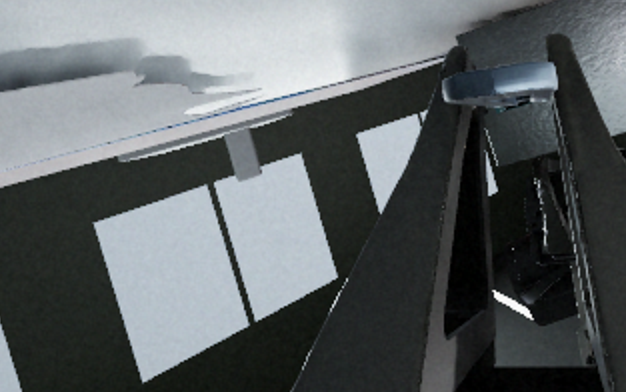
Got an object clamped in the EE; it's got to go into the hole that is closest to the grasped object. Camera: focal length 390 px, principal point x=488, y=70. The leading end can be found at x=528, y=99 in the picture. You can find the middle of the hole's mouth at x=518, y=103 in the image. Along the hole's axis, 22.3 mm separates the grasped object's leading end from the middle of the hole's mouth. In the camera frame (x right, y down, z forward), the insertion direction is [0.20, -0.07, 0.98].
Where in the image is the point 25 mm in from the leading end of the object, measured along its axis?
x=525, y=97
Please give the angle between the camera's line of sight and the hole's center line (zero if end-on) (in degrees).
11
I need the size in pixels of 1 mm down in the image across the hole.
1.9
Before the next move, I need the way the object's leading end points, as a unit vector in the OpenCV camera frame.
[0.15, 0.10, 0.98]
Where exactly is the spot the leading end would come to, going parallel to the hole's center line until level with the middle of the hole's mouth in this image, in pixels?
x=532, y=93
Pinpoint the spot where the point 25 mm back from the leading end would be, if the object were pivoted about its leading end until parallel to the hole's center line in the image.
x=522, y=109
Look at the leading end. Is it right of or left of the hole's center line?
Right
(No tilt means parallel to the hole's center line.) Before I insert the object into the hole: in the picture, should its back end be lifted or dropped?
Dropped
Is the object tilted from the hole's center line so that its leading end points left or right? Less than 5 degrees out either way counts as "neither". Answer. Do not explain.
neither
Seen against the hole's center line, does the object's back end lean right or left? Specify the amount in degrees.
3 degrees right
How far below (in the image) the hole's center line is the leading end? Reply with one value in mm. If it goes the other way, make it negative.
-5.4
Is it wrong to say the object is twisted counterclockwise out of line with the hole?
Yes
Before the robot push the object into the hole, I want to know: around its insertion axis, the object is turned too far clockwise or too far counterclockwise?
Too far clockwise
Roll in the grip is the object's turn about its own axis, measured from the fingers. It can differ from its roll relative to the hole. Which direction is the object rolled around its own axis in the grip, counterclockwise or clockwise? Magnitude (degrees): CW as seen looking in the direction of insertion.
3 degrees counterclockwise
